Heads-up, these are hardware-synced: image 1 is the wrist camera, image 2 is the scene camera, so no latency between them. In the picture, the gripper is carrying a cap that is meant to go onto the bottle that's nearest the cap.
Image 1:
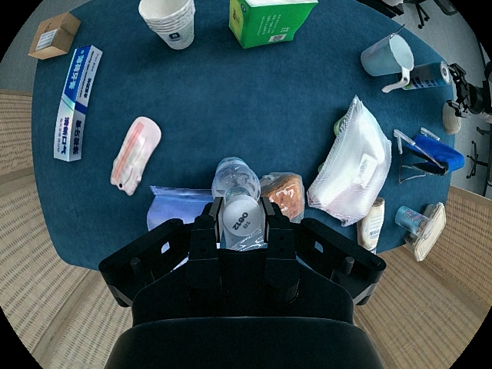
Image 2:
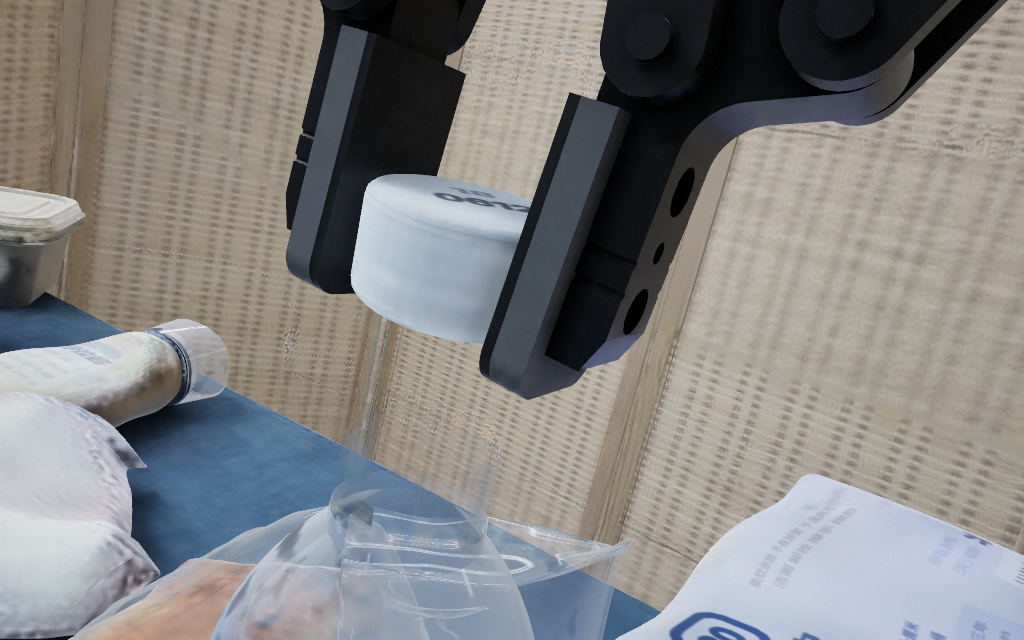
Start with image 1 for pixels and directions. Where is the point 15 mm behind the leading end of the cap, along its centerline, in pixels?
[241, 218]
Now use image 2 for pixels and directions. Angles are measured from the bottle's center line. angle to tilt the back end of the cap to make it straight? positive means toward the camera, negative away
-7.3°
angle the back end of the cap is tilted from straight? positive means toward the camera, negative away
+7.3°
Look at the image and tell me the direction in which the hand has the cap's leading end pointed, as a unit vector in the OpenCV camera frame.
[-0.24, 0.91, 0.35]
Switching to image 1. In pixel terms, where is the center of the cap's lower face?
[241, 212]
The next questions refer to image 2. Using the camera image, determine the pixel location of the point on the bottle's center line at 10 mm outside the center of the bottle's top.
[436, 382]
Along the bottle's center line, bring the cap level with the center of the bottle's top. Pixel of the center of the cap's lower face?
[422, 440]
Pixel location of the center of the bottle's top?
[424, 440]
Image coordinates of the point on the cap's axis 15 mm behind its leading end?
[472, 208]
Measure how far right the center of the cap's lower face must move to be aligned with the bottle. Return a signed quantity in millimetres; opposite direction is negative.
0.3
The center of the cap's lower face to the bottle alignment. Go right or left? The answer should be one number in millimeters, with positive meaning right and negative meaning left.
0.3
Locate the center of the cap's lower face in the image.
[450, 302]
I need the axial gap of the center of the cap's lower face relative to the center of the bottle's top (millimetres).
23.1 mm
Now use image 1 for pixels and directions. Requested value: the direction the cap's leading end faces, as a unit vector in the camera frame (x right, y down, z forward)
[-0.03, -0.16, 0.99]
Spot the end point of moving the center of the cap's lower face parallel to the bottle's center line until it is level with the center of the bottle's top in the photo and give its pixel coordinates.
[239, 202]
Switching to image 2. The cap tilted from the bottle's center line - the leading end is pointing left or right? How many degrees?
left, 1.2°
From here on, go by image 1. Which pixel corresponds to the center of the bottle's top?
[239, 203]
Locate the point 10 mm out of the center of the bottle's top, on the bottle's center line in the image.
[240, 206]
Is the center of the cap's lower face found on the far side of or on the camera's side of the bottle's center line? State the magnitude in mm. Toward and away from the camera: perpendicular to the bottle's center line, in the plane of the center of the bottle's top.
camera's side, 0.2 mm
